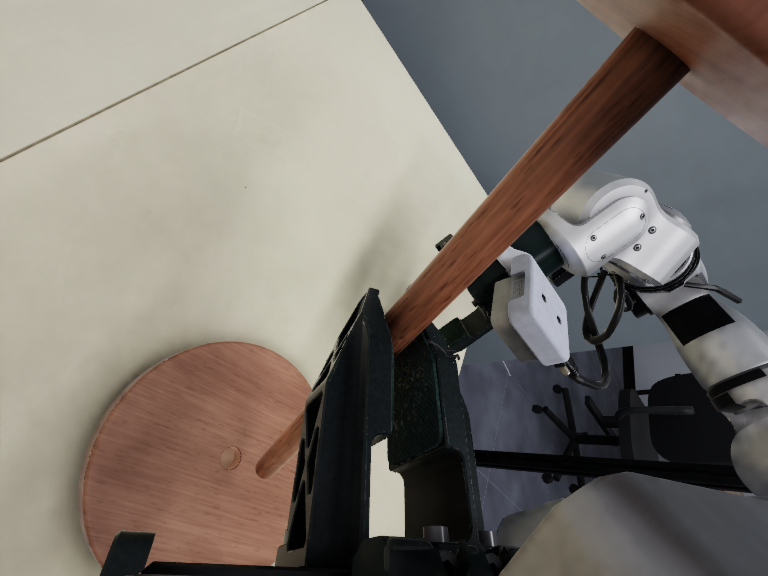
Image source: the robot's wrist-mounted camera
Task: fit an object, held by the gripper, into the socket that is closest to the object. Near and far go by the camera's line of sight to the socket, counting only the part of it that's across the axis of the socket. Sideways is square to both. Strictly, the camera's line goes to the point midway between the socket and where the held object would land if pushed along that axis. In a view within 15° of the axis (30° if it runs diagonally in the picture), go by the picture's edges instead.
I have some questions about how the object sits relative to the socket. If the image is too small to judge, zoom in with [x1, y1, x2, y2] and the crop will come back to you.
[220, 420, 330, 530]
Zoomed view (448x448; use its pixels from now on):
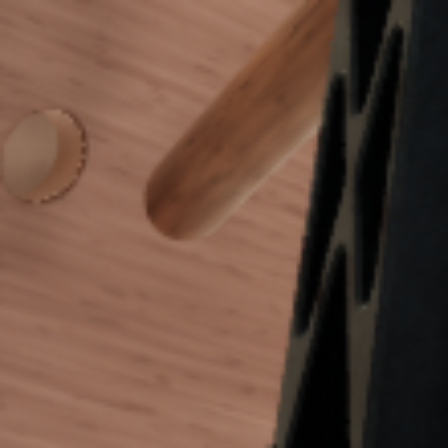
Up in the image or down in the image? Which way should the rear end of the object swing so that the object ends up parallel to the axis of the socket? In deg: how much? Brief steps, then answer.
Leading end at (186,196)
50 mm back along its center line: (306,70)
If it were straight, that would be at (395,233)
The difference has a component of 143.8 px up in the image
At about 9.37 px/mm, that's 143.8 / 9.37 = 15.3 mm
Its rear end leans asin(15.3 / 50) = 18° that way, so its leading end points down in the image
Answer: down, 18°
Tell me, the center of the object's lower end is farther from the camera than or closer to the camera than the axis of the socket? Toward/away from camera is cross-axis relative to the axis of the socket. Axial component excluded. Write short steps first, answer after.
Leading end at (186,196), socket at (45,155)
Gap along the axis ≈ 33.1 mm
Pushed straight in, it lands at (80,177)
Its miss has a component of 40.4 px farther from the camera
Scale that way ≈ 6.12 px/mm
Offset = 40.4 / 6.12 = 6.6 mm
Answer: farther
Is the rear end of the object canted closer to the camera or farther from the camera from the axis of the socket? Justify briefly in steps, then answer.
Leading end at (186,196)
50 mm back along its center line: (306,70)
If it were straight, that would be at (395,233)
The difference has a component of 100.2 px closer to the camera
At about 7.03 px/mm, that's 100.2 / 7.03 = 14.3 mm
Its rear end leans asin(14.3 / 50) = 17° that way, so its leading end points farther from the camera
Answer: closer
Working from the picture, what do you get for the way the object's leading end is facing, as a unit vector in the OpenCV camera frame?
[-0.48, 0.60, 0.64]
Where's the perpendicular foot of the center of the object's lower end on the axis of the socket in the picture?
(148,172)
